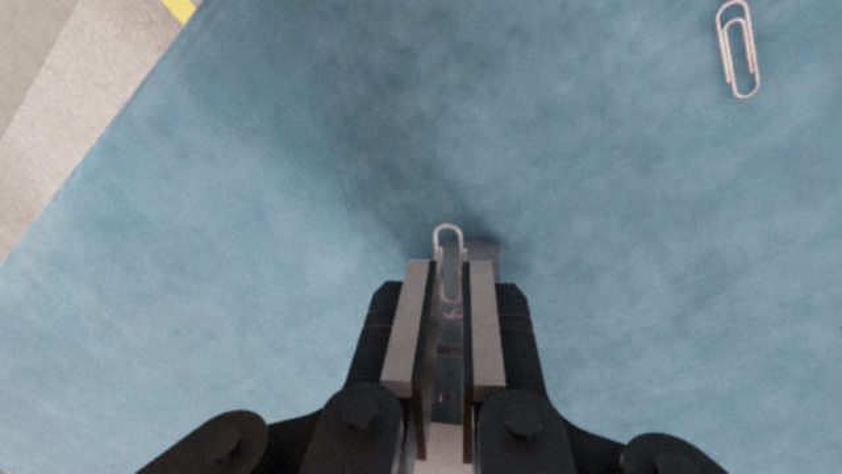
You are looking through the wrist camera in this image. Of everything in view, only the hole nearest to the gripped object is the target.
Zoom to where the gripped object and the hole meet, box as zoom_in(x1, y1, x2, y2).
zoom_in(360, 220, 550, 410)
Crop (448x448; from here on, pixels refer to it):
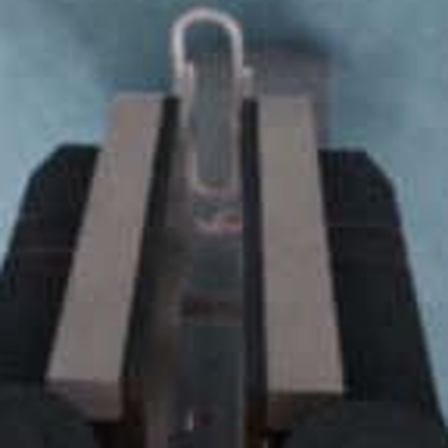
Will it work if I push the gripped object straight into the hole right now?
No. Roll the gripped object 4 degrees counterclockwise, as seen from its back end. Then push it straight in.
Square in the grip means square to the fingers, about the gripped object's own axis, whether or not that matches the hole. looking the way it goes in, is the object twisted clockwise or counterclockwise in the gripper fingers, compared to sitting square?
clockwise
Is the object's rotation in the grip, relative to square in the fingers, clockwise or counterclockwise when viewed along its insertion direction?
Clockwise
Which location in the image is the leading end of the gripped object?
(214, 233)
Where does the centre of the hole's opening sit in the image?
(216, 308)
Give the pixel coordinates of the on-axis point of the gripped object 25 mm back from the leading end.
(210, 38)
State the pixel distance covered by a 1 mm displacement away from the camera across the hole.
6.4
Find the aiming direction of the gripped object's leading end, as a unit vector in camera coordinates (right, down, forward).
[0.05, 0.86, 0.51]
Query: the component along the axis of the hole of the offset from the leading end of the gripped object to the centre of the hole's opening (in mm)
10.5 mm
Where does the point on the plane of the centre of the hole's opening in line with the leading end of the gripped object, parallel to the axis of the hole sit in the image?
(217, 304)
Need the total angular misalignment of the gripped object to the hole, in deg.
2 degrees
